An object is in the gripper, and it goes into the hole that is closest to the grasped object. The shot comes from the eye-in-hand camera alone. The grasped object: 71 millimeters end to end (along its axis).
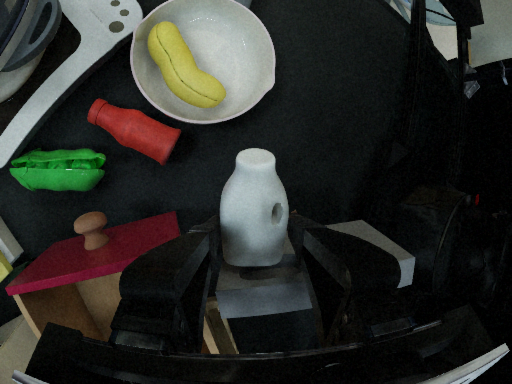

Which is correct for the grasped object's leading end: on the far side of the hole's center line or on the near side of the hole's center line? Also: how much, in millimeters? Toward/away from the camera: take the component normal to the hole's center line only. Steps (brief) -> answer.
Leading end at [252, 249], hole at [270, 265]
Gap along the axis ≈ 12.6 mm
Pushed straight in, it lands at [254, 266]
Its miss has a component of 1.7 px to the far side
Scale that way ≈ 0.66 px/mm
Offset = 1.7 / 0.66 = 2.6 mm
So: far side, 2.6 mm
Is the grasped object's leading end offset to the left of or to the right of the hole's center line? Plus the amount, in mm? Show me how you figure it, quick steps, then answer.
Leading end at [252, 249], hole at [270, 265]
Gap along the axis ≈ 12.6 mm
Pushed straight in, it lands at [254, 266]
Its miss has a component of 15.9 px left
Scale that way ≈ 1.45 px/mm
Offset = 15.9 / 1.45 = 11.0 mm
So: left, 11.0 mm
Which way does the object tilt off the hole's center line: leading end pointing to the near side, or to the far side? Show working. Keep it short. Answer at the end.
If it were straight, the object would be seen about 67° from end-on
It's seen about 41° from end-on
Its tail end leans 67 - 41 = 26° to the near side, so its leading end points to the far side
So: far side
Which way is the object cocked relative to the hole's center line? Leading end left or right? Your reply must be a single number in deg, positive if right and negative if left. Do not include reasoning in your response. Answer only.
-7
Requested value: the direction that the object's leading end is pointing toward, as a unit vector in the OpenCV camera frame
[-0.03, 0.81, 0.59]
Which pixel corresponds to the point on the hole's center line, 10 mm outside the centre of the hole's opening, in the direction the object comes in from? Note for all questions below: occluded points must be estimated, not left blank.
[269, 252]
